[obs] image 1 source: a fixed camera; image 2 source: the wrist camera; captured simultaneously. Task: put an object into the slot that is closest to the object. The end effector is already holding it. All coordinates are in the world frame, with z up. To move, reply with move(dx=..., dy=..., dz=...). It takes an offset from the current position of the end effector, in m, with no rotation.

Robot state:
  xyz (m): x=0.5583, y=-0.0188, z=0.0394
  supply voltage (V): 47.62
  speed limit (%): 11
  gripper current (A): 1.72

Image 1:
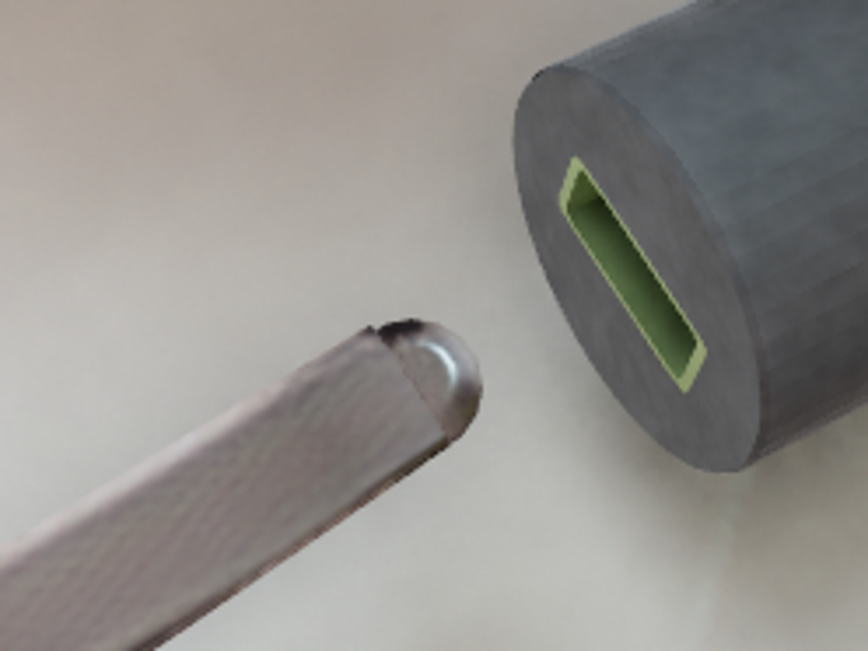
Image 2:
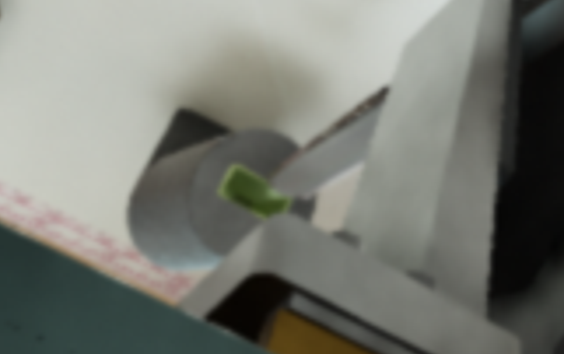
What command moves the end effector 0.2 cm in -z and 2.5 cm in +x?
move(dx=0.0250, dy=0.0000, dz=-0.0020)
